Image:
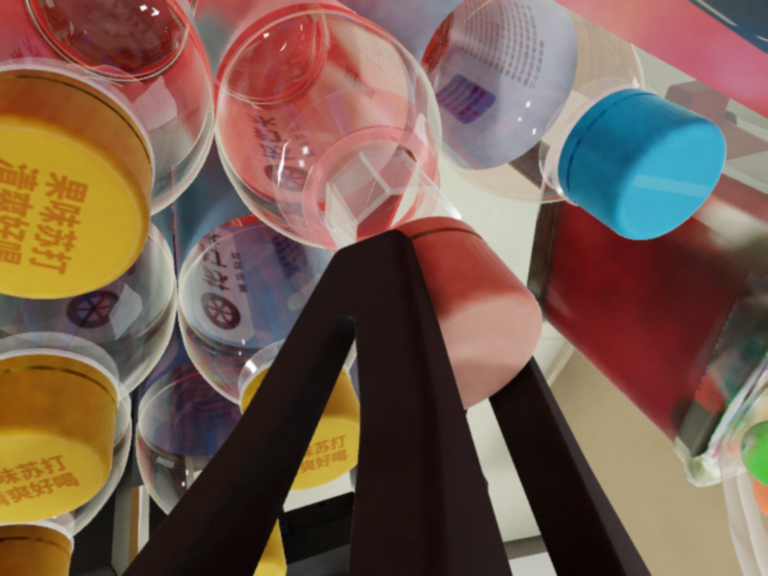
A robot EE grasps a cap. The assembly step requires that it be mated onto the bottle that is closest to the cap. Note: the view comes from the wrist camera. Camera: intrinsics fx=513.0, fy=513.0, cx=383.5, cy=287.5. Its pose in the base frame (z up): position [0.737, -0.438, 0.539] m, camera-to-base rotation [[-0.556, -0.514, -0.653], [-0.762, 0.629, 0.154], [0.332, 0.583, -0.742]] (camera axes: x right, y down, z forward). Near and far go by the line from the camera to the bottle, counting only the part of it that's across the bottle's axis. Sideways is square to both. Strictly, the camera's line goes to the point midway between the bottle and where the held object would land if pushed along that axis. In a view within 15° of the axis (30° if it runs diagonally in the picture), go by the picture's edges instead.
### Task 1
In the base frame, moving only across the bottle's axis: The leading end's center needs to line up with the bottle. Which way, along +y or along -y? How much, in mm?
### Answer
-y, 3.4 mm

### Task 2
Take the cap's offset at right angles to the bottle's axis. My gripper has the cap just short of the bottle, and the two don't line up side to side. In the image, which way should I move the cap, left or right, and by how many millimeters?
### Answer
Right, 2.9 mm

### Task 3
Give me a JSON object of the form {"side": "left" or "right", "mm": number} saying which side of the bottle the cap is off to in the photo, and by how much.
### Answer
{"side": "left", "mm": 2.9}

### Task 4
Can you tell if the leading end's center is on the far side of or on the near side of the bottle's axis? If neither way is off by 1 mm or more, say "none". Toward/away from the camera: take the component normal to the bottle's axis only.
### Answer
Far side

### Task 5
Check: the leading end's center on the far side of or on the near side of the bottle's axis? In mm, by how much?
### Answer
Far side, 3.7 mm

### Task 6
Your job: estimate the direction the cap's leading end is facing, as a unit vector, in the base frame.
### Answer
[0.08, 0.01, -1.00]

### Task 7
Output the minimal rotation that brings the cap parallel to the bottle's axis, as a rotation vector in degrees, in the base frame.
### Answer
[0, 5, 0]

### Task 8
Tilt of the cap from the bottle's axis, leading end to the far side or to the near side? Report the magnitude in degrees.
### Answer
Near side, 5°

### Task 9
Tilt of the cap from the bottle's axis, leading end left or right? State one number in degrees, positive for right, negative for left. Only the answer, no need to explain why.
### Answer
-1

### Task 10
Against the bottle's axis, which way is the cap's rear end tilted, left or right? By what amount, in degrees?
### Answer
Right, 1°

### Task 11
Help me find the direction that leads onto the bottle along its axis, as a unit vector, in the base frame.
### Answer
[0.00, 0.00, -1.00]
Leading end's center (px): [415, 284]
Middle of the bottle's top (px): [404, 240]
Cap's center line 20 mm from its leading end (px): [468, 361]
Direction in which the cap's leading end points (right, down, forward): [-0.38, -0.62, 0.68]
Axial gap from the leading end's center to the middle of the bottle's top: 7.9 mm
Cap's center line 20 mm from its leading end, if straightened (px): [463, 357]
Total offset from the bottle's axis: 4.8 mm
